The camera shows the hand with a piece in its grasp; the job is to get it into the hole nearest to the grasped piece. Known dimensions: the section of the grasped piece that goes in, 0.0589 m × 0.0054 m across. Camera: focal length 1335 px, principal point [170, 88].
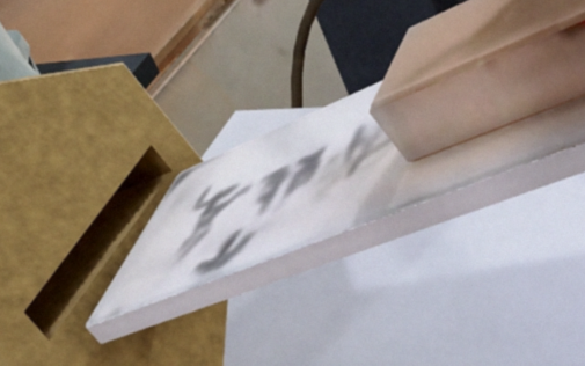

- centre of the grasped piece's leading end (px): [139, 253]
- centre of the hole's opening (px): [103, 236]
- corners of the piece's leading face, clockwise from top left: [178, 172], [191, 188], [96, 345], [81, 328]
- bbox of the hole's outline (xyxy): [23, 144, 172, 340]
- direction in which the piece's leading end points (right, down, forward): [-0.69, 0.35, 0.64]
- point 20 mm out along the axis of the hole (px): [155, 217]
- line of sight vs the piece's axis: 46 degrees
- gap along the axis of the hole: 0.0047 m
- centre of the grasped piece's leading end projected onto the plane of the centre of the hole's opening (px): [127, 257]
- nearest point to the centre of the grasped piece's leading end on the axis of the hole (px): [115, 232]
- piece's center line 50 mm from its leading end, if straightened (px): [284, 204]

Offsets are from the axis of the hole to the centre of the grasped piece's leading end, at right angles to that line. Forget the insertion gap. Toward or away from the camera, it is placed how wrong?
Too far away from the camera

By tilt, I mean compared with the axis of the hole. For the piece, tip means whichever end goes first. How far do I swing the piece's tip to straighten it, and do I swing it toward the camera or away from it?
4°, away from the camera

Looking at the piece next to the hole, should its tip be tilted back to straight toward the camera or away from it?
Its tip should be tilted back away from the camera.

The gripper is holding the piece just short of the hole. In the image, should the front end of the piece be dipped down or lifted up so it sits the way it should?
up

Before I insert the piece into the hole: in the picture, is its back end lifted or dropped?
Lifted

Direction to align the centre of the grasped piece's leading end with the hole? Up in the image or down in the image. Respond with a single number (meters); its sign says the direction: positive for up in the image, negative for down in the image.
0.0069

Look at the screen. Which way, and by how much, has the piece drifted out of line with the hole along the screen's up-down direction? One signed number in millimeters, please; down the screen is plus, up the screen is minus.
+6.9 mm

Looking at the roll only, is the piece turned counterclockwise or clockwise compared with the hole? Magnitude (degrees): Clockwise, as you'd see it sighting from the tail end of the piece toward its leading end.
counterclockwise, 1 degree

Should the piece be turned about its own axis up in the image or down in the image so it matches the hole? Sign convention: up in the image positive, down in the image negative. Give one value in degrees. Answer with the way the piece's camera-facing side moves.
1
